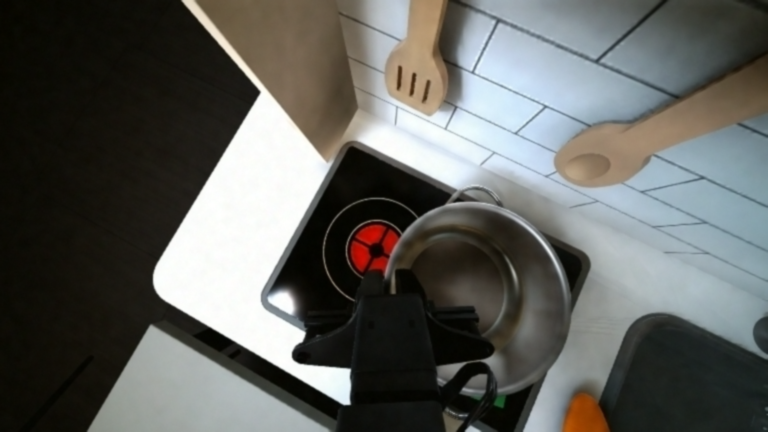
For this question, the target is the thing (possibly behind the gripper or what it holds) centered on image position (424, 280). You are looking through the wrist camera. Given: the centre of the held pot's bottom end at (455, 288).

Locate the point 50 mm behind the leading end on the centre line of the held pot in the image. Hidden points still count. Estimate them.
(475, 290)
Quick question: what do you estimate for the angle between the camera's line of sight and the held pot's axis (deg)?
15°
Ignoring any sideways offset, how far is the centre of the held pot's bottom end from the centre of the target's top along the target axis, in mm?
Hard to tell from nearly end-on: roughly 12 to 39 mm. A look from the side would help.
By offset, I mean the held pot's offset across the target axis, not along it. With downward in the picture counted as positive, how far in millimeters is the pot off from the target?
+2.7 mm
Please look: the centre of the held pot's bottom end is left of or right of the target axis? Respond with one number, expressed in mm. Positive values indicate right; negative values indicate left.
21.9
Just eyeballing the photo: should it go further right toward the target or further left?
It should go further left.
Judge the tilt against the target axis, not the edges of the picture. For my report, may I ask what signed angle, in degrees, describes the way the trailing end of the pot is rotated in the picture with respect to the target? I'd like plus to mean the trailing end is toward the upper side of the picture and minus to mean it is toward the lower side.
+7°
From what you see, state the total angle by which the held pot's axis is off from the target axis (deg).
7°
